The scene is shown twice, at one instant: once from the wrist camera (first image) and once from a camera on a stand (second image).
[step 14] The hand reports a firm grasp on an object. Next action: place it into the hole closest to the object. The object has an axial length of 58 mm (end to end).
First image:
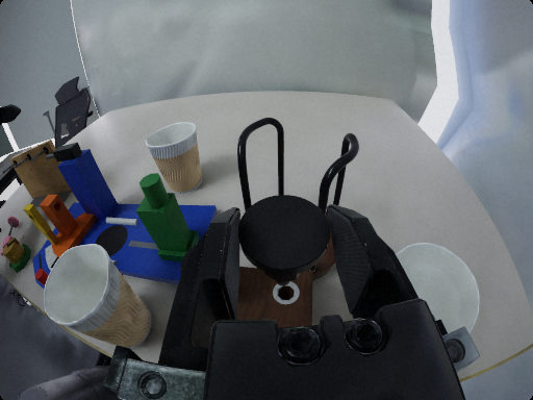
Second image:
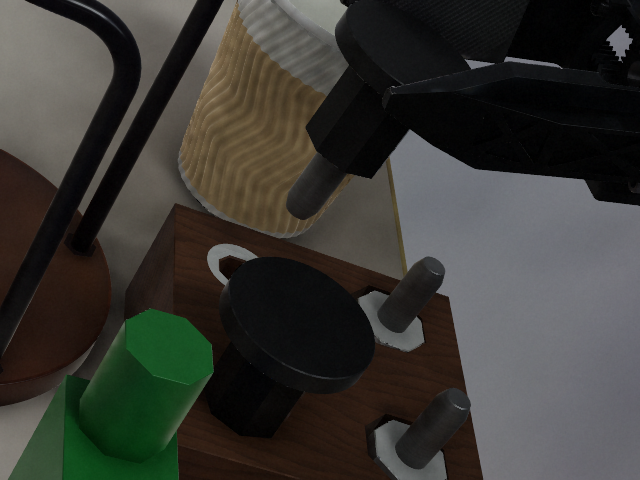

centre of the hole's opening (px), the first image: [286, 292]
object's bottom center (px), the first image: [282, 280]
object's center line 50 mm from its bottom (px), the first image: [284, 237]
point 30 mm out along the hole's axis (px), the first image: [286, 273]
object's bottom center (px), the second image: [296, 210]
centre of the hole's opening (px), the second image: [239, 269]
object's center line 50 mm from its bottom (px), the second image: [396, 75]
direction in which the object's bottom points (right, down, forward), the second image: [-0.52, 0.68, 0.51]
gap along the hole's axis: 27.3 mm
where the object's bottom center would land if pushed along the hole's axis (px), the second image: [253, 279]
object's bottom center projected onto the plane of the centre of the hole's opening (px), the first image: [282, 297]

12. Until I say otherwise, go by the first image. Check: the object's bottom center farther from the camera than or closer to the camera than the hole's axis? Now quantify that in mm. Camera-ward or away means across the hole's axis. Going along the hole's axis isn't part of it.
closer, 4.3 mm

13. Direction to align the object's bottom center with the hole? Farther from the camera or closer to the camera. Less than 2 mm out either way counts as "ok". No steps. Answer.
farther

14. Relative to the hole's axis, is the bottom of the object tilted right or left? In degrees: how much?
left, 0.9 degrees

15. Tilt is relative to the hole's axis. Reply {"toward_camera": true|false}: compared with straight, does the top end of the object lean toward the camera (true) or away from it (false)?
{"toward_camera": true}

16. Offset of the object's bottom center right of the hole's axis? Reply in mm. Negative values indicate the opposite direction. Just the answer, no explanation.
-2.5
